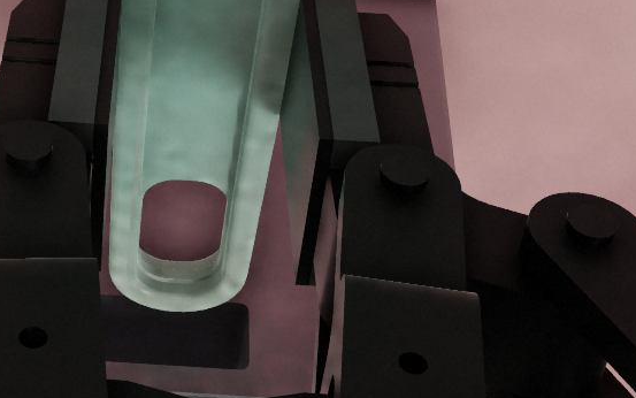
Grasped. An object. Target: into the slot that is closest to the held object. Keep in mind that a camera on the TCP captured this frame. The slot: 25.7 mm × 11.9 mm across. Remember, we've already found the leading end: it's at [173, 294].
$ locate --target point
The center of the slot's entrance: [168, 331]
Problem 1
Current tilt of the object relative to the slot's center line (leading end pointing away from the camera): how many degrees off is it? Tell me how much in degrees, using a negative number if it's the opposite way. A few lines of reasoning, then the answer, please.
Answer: If it were straight, the object would be seen about 31° from end-on
It's seen about 37° from end-on
Its back end leans 37 - 31 = 6° away from the camera, so its leading end points toward the camera
So: -6
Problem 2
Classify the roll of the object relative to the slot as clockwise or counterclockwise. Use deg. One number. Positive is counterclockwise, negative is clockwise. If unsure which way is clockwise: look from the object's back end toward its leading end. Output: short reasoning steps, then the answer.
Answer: Across its leading end, its midline runs from [138, 292] to [209, 297]
Matched to the slot, that would run from [138, 292] to [209, 297]
So it's rolled about 0°
So: 0
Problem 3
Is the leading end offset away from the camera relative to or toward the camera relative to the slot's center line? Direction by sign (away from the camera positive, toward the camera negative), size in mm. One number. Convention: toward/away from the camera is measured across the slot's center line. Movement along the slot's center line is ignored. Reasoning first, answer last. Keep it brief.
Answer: Leading end at [173, 294], slot at [168, 331]
Gap along the axis ≈ 3.4 mm
Pushed straight in, it lands at [172, 305]
Its miss has a component of 26.1 px away from the camera
Scale that way ≈ 5.53 px/mm
Offset = 26.1 / 5.53 = 4.7 mm
So: 4.7
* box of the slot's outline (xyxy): [85, 293, 249, 370]
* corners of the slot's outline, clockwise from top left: [89, 293], [248, 303], [249, 370], [85, 360]
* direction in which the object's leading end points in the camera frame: [-0.04, 0.72, 0.70]
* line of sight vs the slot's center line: 29°
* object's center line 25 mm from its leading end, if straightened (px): [184, 207]
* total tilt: 7°
